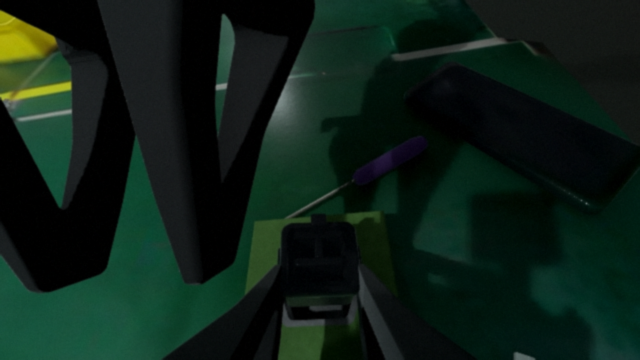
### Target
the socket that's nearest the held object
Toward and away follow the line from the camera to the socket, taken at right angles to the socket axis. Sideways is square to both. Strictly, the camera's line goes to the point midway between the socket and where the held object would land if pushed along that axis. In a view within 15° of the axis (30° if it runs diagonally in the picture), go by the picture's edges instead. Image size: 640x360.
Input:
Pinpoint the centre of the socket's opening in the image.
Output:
(317, 288)
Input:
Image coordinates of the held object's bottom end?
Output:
(318, 275)
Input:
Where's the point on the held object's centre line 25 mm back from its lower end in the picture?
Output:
(319, 253)
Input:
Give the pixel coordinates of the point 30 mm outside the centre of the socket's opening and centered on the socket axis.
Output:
(307, 268)
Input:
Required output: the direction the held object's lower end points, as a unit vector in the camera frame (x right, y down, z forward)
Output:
[-0.03, 0.60, 0.80]
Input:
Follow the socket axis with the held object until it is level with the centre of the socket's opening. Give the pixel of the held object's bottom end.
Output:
(324, 289)
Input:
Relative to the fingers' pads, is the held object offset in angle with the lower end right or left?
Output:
left
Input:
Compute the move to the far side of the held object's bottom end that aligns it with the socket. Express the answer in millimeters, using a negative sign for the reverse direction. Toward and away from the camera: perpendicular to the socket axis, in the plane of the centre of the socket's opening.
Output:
+2.0
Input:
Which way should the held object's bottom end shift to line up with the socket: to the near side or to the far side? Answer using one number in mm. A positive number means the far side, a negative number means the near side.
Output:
+2.0
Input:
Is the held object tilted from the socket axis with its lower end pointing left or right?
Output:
left
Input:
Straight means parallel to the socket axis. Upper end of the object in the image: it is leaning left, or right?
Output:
right
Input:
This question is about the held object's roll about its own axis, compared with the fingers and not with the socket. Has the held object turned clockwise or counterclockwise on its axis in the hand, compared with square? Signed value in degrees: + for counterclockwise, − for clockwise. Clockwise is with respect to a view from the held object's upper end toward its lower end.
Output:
+2
